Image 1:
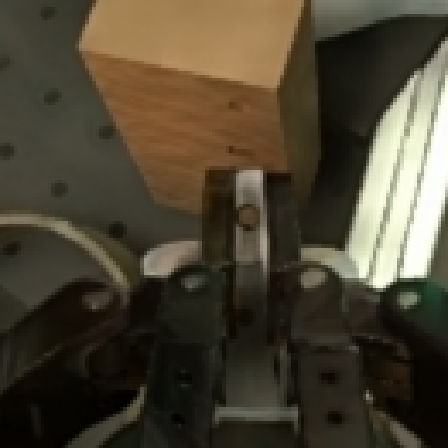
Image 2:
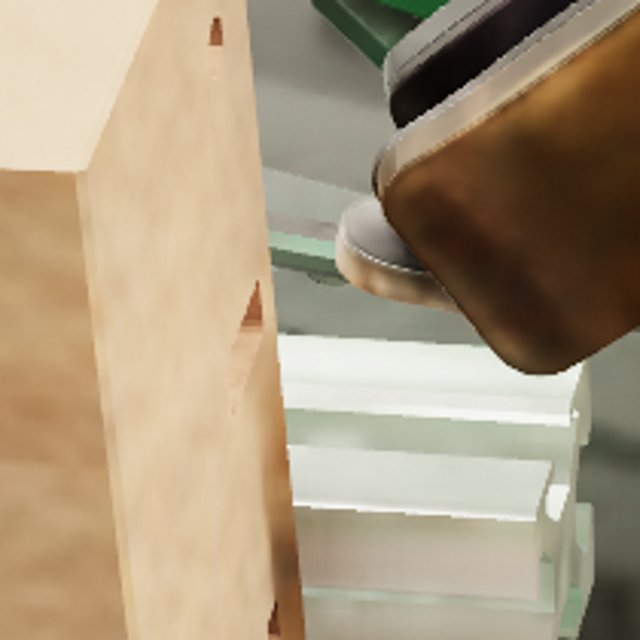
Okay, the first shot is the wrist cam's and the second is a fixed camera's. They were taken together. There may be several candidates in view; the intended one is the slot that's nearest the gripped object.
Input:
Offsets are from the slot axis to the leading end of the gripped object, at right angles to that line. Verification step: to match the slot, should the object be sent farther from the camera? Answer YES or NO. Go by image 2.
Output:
YES
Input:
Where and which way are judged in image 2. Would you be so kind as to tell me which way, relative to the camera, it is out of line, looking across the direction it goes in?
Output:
Toward the camera
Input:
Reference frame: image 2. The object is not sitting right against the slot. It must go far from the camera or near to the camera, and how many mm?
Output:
Far from the camera, by 2.3 mm.
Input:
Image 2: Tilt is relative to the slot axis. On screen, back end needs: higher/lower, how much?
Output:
Higher, 8°
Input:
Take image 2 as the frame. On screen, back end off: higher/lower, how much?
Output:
Lower, 8°
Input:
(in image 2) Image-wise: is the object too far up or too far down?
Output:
Too far up
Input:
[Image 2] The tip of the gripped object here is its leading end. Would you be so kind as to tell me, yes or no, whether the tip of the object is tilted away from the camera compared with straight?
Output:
No
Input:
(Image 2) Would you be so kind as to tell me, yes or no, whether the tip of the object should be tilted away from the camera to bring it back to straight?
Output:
Yes
